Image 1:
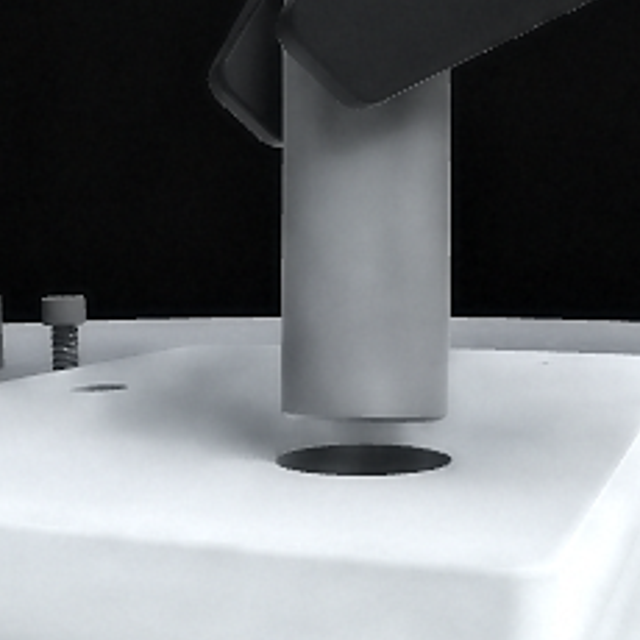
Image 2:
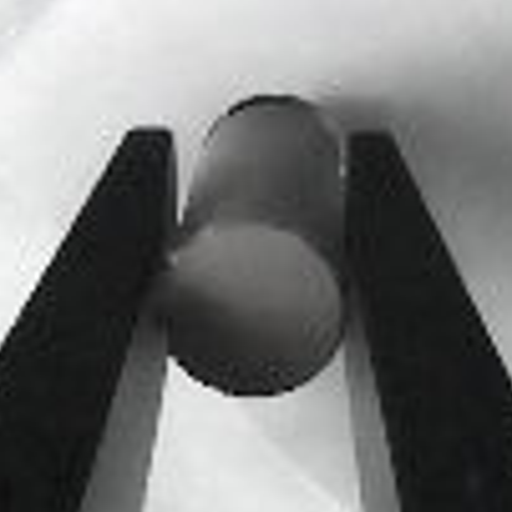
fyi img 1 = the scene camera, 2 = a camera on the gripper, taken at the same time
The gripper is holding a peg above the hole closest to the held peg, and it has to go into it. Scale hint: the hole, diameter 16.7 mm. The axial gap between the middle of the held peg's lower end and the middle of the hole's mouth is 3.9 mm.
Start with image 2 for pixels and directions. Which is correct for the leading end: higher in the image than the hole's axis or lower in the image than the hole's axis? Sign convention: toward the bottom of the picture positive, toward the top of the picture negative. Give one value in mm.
+0.1
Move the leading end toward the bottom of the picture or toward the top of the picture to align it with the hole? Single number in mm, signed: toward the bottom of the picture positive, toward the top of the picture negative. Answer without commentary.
-0.1
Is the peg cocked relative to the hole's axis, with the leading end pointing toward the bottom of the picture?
no
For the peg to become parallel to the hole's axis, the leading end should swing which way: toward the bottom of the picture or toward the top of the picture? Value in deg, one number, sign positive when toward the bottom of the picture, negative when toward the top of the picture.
+4
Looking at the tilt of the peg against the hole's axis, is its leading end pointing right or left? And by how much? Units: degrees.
4° left
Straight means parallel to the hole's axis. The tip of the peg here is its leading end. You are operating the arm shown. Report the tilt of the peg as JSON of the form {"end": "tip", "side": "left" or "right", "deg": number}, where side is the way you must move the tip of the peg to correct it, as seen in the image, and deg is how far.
{"end": "tip", "side": "right", "deg": 4}
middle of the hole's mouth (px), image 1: (363, 458)
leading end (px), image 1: (364, 417)
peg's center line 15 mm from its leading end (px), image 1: (366, 261)
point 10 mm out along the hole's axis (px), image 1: (362, 354)
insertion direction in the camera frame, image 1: [0.03, 0.98, 0.20]
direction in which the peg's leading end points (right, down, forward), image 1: [-0.01, 0.99, 0.12]
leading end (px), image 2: (271, 173)
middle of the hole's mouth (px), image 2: (275, 166)
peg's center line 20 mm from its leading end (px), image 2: (264, 219)
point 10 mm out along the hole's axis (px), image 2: (266, 181)
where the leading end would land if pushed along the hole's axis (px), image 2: (274, 167)
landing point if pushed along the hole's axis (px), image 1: (364, 458)
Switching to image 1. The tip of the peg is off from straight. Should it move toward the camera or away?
away
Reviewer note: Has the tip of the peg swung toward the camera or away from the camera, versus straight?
The tip has swung 5° toward the camera.
